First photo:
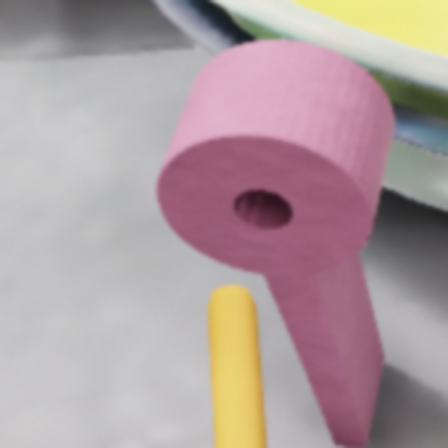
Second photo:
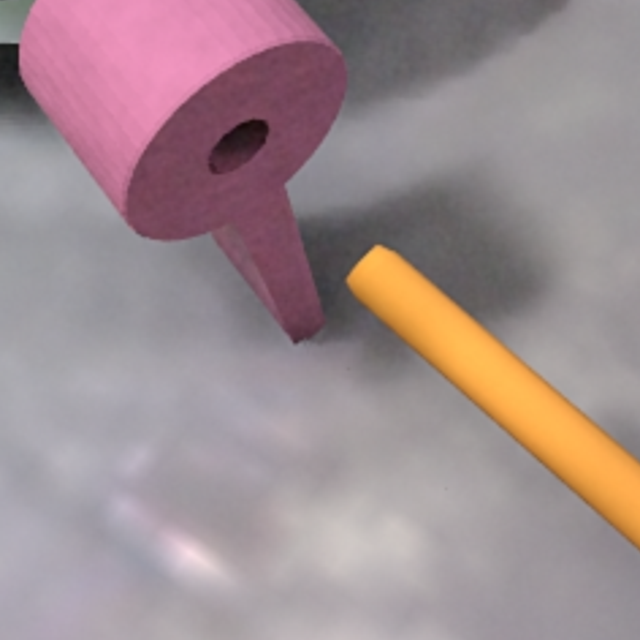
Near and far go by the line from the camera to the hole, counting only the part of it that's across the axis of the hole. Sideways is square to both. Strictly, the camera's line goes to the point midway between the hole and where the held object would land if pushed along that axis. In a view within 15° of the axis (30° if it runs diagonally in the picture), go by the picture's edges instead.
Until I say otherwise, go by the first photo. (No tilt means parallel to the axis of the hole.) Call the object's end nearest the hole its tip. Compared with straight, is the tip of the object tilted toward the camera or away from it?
The tip is tilted 6° toward the camera.

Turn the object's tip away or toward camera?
away

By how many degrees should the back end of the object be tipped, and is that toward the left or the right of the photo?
16°, toward the left.

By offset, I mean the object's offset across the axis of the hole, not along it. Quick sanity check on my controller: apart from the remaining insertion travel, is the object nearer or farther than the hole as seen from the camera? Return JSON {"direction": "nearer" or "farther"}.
{"direction": "nearer"}
